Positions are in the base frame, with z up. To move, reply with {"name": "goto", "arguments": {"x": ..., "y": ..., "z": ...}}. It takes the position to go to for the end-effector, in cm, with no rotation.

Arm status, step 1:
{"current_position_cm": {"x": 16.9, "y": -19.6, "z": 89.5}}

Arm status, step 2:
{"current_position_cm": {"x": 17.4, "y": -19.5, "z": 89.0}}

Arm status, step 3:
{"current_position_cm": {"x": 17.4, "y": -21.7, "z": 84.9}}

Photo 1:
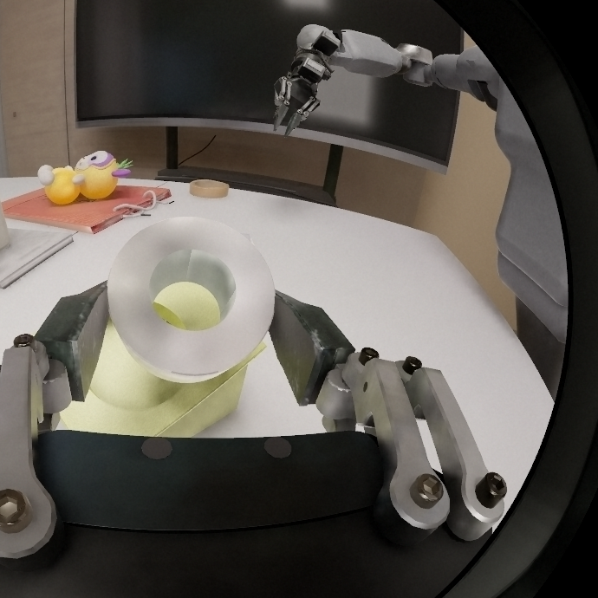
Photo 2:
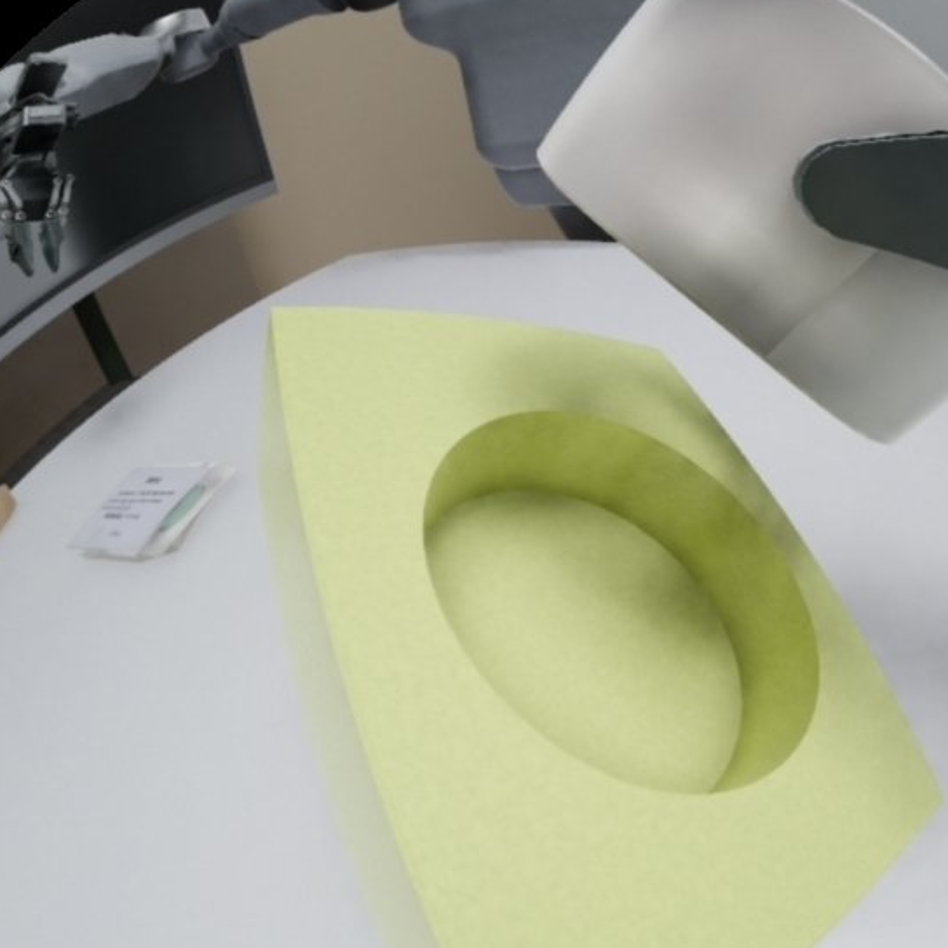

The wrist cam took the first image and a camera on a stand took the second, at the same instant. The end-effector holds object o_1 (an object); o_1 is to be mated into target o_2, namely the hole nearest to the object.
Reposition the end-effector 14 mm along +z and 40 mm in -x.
{"name": "goto", "arguments": {"x": 13.4, "y": -21.7, "z": 86.3}}

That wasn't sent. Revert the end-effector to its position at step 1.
{"name": "goto", "arguments": {"x": 16.9, "y": -19.6, "z": 89.5}}
